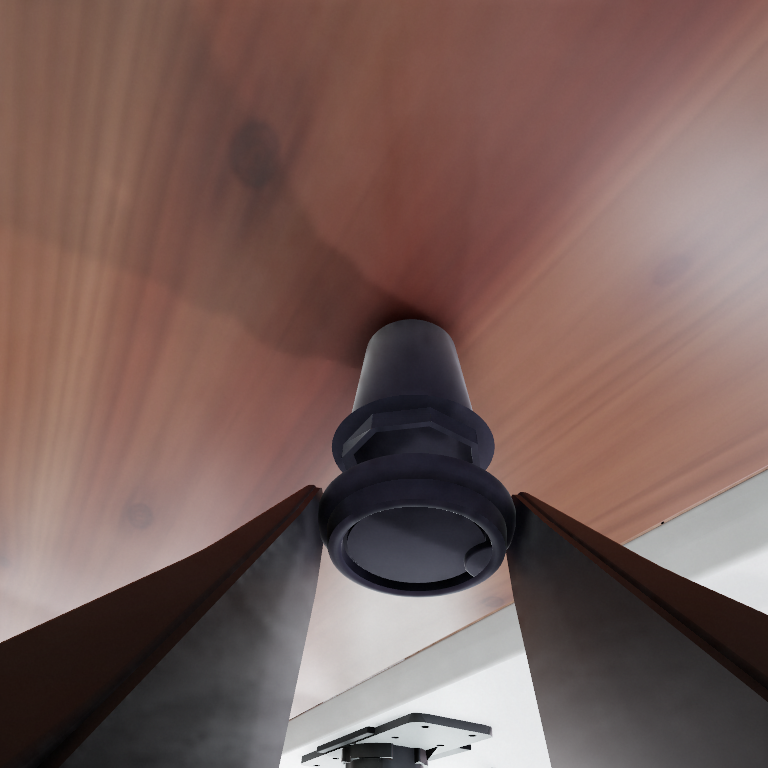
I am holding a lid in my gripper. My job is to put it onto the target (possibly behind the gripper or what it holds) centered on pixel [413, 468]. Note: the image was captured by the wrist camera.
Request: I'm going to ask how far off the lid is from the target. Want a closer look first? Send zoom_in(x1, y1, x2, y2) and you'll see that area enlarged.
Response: zoom_in(220, 320, 540, 640)
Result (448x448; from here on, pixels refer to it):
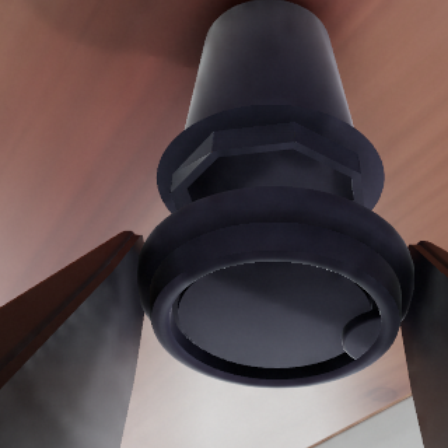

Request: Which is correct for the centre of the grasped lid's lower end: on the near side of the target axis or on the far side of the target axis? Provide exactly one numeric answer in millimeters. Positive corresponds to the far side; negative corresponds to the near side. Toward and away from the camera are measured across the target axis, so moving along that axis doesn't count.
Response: -4

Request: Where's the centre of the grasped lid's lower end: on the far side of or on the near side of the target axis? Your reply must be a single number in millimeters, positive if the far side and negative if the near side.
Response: -4

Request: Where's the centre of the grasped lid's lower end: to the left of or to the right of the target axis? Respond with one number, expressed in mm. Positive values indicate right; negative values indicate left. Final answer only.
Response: 0

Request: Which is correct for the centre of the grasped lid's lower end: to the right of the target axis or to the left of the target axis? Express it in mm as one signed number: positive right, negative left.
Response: 0

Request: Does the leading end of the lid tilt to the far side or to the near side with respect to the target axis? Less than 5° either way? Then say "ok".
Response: ok

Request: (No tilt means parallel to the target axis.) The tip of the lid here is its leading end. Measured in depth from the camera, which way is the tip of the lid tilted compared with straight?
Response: Away from the camera

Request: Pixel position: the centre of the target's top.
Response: [271, 208]

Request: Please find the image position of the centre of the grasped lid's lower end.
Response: [273, 278]

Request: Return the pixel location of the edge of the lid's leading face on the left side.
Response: [138, 278]

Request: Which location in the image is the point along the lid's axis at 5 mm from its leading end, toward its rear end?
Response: [274, 312]

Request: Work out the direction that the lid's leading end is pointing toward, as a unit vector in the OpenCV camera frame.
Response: [0.04, -0.63, 0.78]

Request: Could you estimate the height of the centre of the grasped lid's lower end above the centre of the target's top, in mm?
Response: 15

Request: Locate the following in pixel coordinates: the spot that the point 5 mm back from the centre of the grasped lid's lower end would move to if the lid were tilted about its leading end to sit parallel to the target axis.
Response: [274, 313]

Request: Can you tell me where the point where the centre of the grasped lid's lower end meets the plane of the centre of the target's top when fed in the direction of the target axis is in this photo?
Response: [271, 190]
